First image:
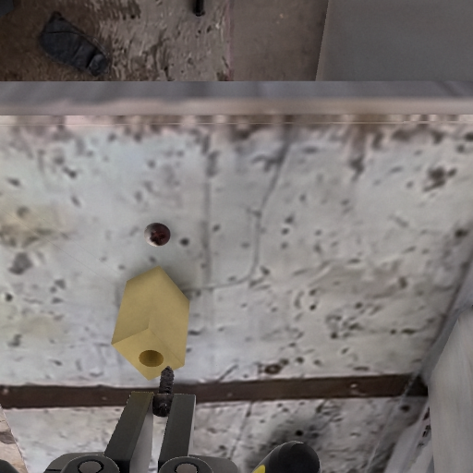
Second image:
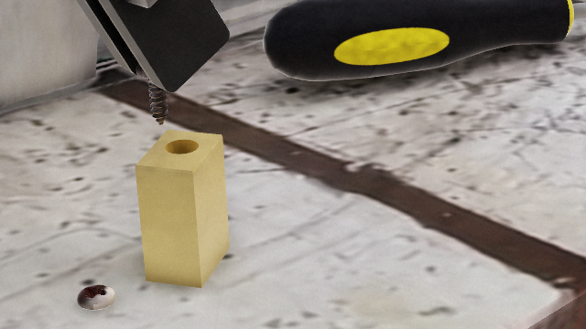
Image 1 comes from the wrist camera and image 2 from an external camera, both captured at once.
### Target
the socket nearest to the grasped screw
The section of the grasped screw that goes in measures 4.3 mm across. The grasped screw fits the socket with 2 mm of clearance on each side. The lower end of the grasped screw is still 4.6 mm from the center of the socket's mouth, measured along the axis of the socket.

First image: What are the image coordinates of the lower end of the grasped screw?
[168, 367]
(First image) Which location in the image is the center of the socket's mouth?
[151, 358]
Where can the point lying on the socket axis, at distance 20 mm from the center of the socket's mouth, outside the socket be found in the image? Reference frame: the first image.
[143, 409]
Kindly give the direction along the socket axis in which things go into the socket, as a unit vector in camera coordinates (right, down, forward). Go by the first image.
[-0.02, -0.57, 0.82]
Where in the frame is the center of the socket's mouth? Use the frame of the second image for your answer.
[181, 146]
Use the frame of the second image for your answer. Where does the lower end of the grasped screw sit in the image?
[161, 123]
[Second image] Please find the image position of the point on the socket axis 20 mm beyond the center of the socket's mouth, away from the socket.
[175, 71]
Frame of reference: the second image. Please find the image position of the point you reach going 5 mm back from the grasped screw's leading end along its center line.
[159, 105]
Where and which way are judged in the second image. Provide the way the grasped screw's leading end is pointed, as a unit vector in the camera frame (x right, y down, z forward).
[0.04, 0.89, 0.45]
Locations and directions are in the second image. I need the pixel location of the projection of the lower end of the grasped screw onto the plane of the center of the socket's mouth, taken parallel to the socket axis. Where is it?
[162, 140]
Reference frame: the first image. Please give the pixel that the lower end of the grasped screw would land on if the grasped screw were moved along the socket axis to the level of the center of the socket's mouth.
[169, 356]
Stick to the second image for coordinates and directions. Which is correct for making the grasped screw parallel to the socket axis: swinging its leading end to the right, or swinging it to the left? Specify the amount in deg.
0°
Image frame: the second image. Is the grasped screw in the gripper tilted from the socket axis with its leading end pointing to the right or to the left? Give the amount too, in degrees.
0°
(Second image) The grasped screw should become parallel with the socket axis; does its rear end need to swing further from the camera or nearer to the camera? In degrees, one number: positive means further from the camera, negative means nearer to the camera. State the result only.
1
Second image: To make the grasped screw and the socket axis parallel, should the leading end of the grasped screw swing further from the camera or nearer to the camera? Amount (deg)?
Nearer, 1°
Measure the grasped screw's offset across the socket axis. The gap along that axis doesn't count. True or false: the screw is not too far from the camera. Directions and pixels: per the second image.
False
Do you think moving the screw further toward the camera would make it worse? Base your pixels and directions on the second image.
No
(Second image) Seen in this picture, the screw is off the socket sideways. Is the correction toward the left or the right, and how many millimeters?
Toward the right, 4.6 mm
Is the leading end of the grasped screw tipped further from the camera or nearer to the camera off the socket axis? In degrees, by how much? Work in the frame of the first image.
0°
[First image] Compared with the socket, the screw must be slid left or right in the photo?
Left
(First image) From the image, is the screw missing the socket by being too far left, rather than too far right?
No
